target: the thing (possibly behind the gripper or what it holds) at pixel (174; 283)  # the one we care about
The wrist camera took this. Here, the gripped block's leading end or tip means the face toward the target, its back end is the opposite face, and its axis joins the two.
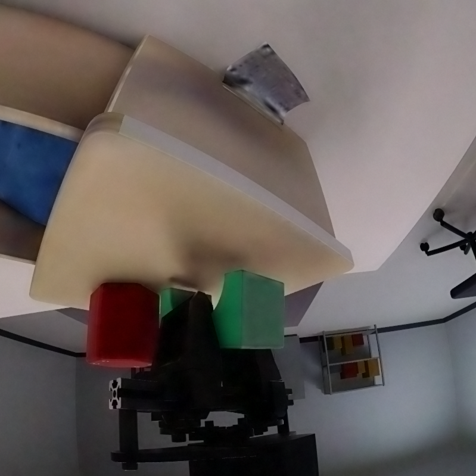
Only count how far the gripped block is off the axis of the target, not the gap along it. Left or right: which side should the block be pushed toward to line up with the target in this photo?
left
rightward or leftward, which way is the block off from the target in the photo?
rightward
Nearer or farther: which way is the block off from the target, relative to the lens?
Nearer
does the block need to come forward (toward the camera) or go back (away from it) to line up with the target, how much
back, 17.3 mm
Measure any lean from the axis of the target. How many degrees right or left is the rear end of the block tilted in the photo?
4° left.
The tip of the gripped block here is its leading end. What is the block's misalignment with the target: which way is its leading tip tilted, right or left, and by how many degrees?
Right, 4 degrees
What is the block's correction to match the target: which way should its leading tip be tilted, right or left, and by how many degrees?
Left, 4 degrees
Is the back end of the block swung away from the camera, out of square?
Yes
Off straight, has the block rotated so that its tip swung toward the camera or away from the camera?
Toward the camera
